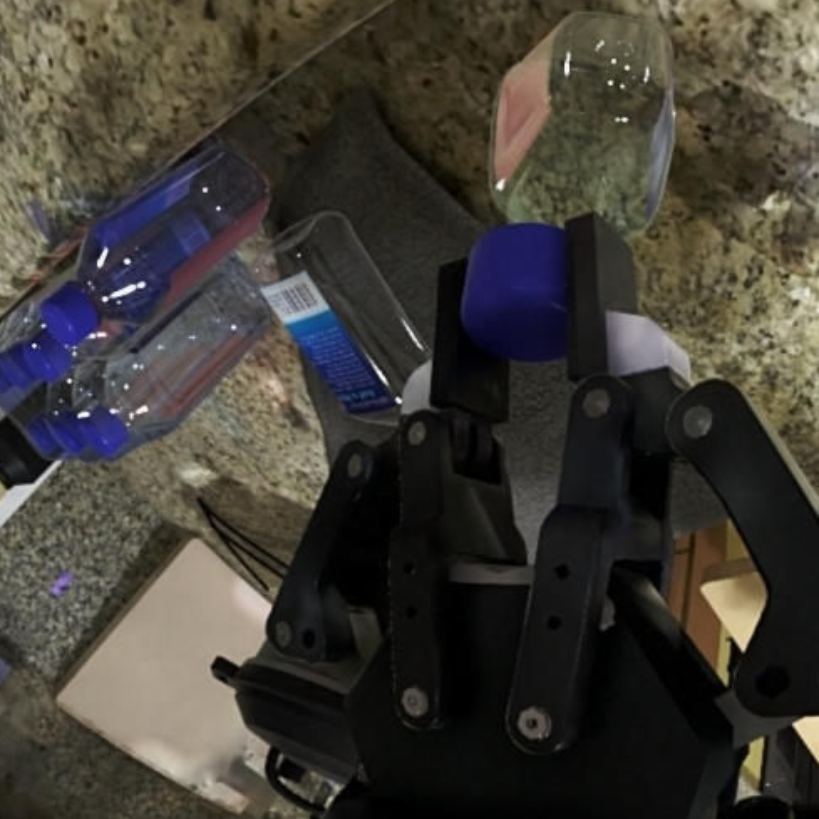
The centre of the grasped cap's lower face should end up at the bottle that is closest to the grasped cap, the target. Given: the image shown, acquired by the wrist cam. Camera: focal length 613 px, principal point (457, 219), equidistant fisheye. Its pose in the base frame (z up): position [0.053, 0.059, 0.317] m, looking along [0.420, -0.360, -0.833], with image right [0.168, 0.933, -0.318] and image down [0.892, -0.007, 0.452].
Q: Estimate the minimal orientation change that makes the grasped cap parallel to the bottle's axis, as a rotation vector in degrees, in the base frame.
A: [4, -20, 0]
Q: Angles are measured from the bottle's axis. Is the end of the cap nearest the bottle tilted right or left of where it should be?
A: left
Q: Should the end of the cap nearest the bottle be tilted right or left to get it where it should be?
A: right
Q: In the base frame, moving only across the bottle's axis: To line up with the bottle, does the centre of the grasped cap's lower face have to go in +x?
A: no
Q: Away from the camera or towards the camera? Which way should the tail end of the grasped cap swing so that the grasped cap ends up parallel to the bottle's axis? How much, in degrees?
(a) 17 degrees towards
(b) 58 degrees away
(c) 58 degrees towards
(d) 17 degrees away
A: a
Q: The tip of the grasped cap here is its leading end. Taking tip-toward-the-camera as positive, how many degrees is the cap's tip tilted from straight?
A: 17 degrees
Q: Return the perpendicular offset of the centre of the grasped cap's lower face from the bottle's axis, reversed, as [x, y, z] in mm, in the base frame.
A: [-1.8, 0.5, 0.0]
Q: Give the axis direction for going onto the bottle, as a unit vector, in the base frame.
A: [0.00, 0.00, -1.00]
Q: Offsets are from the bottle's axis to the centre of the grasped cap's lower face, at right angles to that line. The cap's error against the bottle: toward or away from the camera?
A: Away
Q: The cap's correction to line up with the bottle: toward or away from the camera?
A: Toward
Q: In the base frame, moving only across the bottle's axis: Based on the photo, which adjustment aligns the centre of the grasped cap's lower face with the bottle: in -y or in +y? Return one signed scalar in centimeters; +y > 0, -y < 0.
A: 0.0
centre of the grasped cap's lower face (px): (534, 265)
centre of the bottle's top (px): (552, 217)
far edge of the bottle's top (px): (537, 255)
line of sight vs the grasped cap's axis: 52 degrees
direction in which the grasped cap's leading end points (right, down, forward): [0.17, -0.73, 0.66]
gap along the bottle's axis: 2.2 cm
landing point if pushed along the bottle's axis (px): (551, 224)
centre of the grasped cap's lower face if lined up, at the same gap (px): (535, 258)
